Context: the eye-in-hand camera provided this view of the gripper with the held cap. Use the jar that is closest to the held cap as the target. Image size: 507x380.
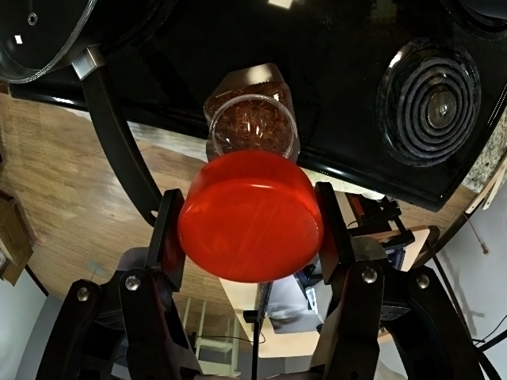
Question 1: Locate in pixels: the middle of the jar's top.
[251, 153]

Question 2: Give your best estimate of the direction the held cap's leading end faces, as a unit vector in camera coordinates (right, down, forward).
[0.02, -0.57, 0.82]

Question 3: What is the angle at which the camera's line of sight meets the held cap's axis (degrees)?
39 deg

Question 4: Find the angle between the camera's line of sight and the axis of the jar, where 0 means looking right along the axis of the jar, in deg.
28 deg

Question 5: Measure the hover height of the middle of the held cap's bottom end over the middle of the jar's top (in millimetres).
34.8 mm

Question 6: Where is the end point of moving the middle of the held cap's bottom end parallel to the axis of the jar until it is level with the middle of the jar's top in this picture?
[253, 166]

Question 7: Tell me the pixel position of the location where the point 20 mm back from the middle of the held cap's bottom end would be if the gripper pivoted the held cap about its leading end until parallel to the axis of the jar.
[249, 243]

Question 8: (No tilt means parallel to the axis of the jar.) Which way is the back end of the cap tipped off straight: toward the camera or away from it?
The back end is tipped toward the camera.

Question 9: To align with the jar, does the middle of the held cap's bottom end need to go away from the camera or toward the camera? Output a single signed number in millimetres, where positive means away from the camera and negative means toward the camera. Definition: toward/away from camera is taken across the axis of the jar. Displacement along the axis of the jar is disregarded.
-8.3

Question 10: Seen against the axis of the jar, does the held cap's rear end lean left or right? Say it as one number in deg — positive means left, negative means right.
0

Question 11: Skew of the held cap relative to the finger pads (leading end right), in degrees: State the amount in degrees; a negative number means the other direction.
+3

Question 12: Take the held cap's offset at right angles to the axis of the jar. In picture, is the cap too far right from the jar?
Yes

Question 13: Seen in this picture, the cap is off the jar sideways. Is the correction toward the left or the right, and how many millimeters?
Toward the left, 1.2 mm
